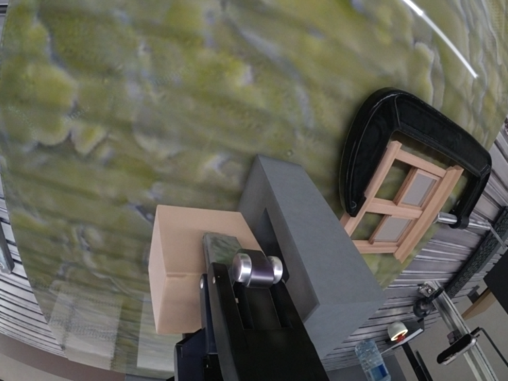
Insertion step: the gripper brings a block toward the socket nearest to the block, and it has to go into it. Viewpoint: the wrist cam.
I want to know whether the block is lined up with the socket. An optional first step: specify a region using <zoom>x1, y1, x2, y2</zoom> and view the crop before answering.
<zoom>100, 150, 310, 360</zoom>
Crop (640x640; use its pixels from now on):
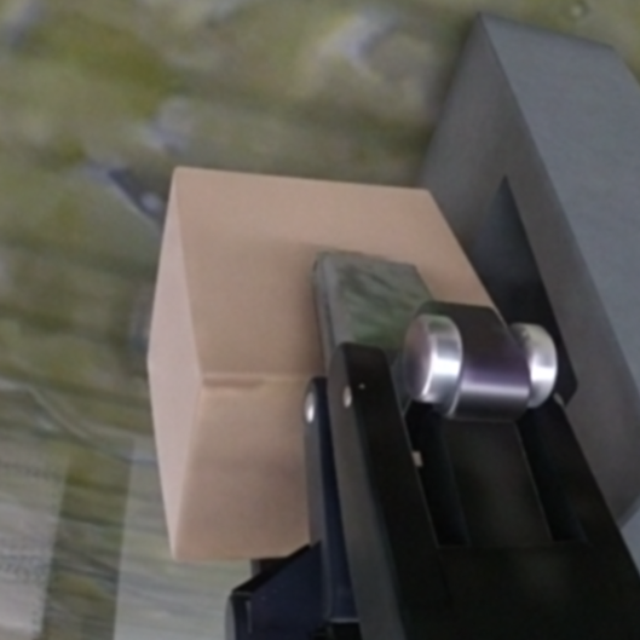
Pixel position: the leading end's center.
(431, 366)
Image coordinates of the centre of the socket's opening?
(484, 367)
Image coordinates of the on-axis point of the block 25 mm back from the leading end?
(329, 368)
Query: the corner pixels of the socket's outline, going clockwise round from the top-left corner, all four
(505, 172), (579, 386), (461, 557), (425, 355)
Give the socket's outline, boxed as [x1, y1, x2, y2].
[425, 172, 579, 557]
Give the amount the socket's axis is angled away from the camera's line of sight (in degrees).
69
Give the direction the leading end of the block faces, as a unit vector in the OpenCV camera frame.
[0.87, 0.11, 0.48]
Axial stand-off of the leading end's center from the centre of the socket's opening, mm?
7 mm
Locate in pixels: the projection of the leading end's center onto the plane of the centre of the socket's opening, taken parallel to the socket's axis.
(460, 369)
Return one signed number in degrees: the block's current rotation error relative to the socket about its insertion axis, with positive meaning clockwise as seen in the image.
-4
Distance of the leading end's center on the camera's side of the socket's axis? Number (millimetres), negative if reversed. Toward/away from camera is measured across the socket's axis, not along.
-15
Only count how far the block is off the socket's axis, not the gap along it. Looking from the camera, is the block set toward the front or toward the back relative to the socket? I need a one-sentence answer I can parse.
It is set toward the back.
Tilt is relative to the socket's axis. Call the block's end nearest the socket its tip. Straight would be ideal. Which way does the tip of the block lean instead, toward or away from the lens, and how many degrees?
Away from the lens, 9°
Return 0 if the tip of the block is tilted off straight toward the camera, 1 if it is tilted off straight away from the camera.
1
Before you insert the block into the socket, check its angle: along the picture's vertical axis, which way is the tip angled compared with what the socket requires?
Up
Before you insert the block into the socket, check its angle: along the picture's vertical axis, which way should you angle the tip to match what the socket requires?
Down
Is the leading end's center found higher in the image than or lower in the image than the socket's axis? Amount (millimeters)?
1 mm lower
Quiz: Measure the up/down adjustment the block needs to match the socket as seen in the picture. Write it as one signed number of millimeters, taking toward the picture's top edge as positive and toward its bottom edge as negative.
+1 mm
